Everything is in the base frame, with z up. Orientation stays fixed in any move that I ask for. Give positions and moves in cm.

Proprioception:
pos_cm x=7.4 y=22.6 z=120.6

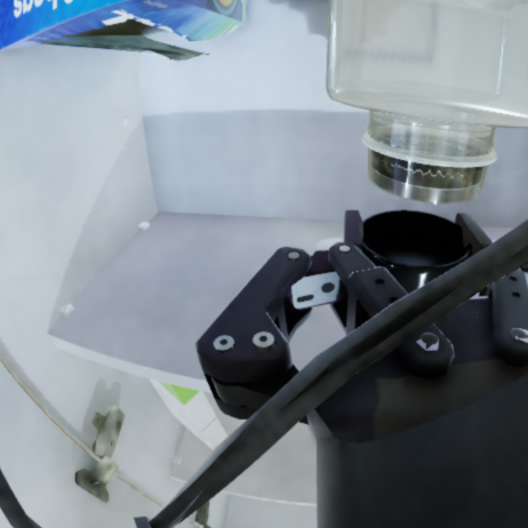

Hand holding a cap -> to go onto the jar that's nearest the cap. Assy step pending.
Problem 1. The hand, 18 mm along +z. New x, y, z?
x=7.4 y=22.6 z=122.4
